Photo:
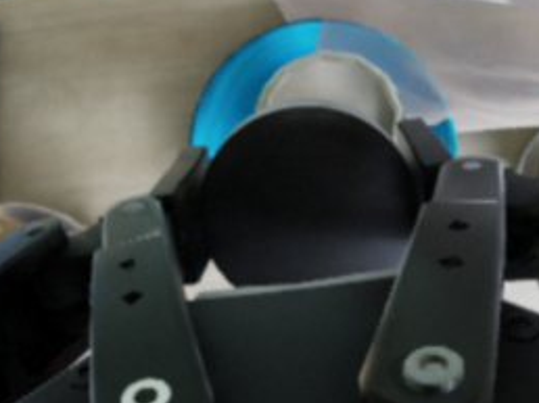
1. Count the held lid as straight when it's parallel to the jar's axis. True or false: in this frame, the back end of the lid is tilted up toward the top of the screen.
False

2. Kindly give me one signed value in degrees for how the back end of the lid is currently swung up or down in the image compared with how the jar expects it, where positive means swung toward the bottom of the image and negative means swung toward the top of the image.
+20°

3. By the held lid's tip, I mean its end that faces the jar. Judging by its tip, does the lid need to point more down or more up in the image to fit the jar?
down

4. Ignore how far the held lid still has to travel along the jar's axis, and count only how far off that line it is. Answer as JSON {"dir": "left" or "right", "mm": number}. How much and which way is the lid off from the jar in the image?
{"dir": "left", "mm": 6.9}

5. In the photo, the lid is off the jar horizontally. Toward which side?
The left side

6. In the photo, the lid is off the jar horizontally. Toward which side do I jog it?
The right side

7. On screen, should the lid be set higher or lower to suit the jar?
higher

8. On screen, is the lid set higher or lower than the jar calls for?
lower

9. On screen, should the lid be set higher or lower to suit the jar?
higher
